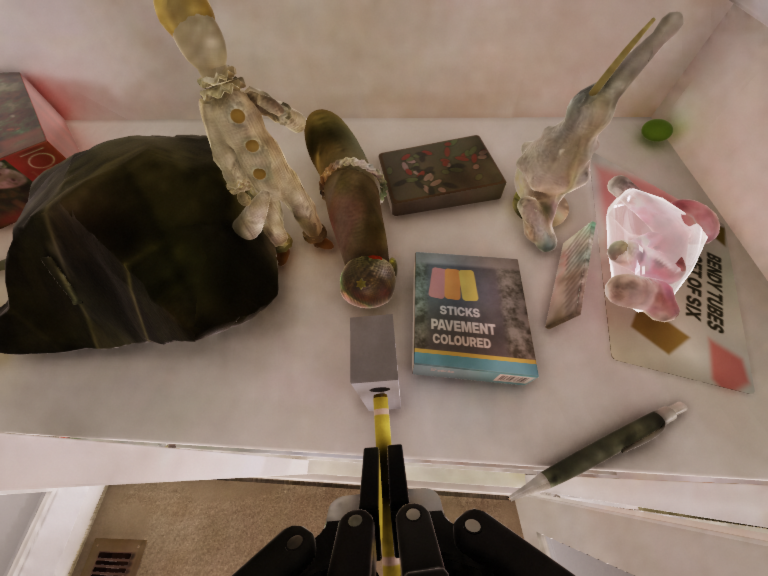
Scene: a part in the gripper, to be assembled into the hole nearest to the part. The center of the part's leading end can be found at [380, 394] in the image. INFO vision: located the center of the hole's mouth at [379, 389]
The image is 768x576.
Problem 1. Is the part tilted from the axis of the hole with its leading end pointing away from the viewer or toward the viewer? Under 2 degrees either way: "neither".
neither

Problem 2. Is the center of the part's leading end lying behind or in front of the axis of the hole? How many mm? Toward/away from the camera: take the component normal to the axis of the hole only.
Unclear from this view: somewhere between 1.0 mm in front and 10.0 mm behind. I'd look again from closer, or from another side.

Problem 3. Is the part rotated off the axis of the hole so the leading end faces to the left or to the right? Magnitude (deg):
left, 0.8 degrees
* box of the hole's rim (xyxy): [369, 387, 390, 392]
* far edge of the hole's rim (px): [379, 392]
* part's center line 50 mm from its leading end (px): [388, 508]
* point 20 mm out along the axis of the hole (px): [381, 430]
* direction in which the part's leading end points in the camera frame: [-0.08, -0.85, 0.52]
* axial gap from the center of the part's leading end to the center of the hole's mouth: 2.1 mm
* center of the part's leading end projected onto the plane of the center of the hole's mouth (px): [380, 390]
